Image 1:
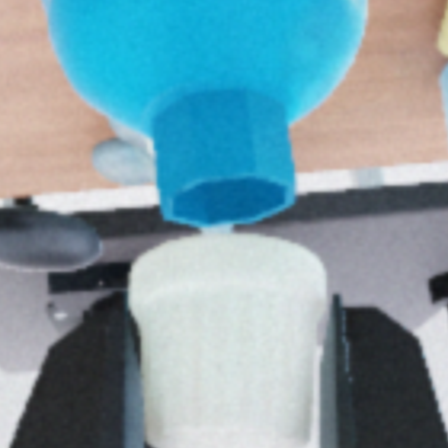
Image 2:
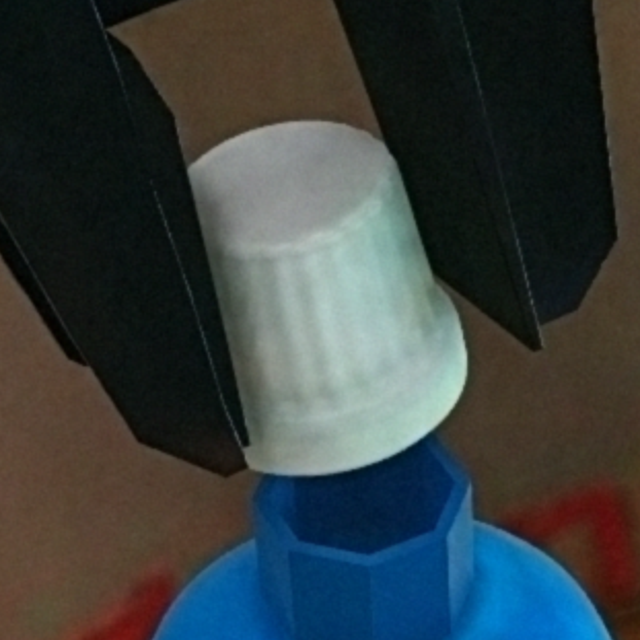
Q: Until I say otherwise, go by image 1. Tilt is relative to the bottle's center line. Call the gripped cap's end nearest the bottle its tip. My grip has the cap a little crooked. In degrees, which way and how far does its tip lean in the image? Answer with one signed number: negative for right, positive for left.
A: -6°
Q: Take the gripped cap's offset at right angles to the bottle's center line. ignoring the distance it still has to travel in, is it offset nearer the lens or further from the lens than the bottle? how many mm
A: nearer the lens, 2.8 mm
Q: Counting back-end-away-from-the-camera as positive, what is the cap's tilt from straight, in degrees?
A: -6 degrees
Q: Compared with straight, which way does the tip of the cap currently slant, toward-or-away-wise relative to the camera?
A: Away from the camera
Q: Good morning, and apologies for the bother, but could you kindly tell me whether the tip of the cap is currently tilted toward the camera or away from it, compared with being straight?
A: Away
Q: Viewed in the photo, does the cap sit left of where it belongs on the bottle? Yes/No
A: Yes
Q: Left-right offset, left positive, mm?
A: 1.3 mm
